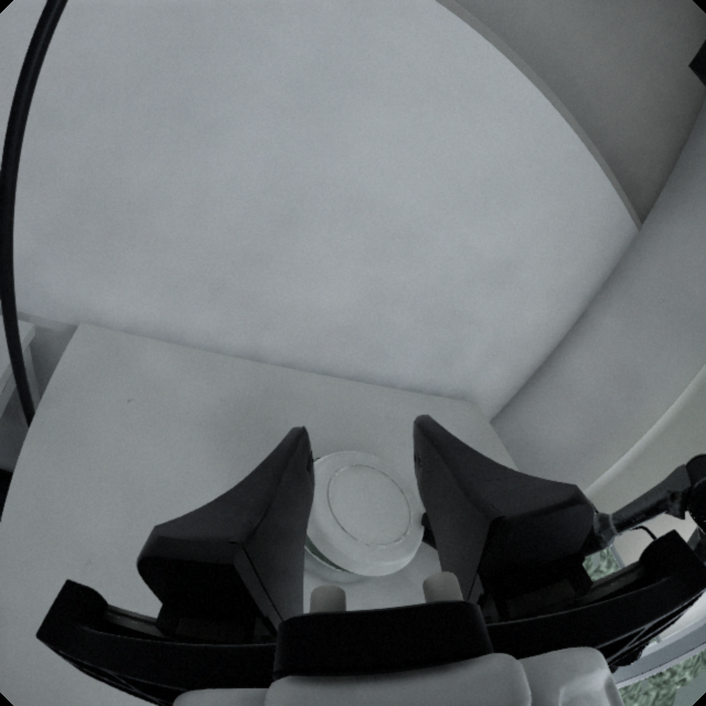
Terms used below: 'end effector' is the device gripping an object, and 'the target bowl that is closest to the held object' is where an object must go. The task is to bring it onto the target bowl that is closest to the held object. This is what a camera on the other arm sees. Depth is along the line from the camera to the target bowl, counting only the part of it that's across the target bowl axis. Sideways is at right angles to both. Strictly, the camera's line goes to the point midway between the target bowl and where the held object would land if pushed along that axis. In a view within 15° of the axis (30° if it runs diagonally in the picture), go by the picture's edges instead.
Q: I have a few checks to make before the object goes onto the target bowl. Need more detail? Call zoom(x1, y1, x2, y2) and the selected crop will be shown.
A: zoom(200, 380, 480, 660)
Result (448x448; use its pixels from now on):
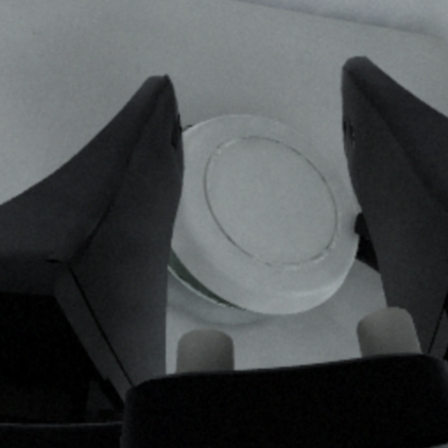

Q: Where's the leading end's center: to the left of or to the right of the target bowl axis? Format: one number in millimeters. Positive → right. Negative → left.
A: 9.4

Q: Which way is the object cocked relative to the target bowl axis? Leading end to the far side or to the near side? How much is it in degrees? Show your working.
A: If it were straight, the object would be seen about 40° from end-on
It's seen about 41° from end-on
Its rear end leans 41 - 40 = 1° to the far side, so its leading end points to the near side
Final answer: 1° to the near side

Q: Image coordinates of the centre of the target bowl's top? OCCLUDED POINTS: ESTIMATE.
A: [245, 209]

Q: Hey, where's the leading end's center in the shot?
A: [262, 209]

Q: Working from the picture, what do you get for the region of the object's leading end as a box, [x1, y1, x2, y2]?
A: [155, 119, 353, 314]

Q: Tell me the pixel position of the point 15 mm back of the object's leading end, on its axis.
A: [271, 201]

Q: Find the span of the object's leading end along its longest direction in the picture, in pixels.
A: 221

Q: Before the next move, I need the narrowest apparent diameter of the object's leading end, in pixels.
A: 168

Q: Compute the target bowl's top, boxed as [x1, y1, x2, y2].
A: [141, 121, 336, 310]

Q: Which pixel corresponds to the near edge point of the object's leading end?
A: [191, 273]

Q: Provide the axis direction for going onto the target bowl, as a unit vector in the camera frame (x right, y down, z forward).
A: [-0.45, 0.74, 0.50]

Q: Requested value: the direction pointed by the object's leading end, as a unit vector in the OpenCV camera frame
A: [-0.47, 0.74, 0.49]

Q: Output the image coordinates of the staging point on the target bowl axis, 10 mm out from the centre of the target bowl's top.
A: [251, 204]

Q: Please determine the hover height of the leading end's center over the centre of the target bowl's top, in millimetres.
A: 16.7

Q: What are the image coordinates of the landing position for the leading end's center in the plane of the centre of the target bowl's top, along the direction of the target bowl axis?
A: [252, 218]
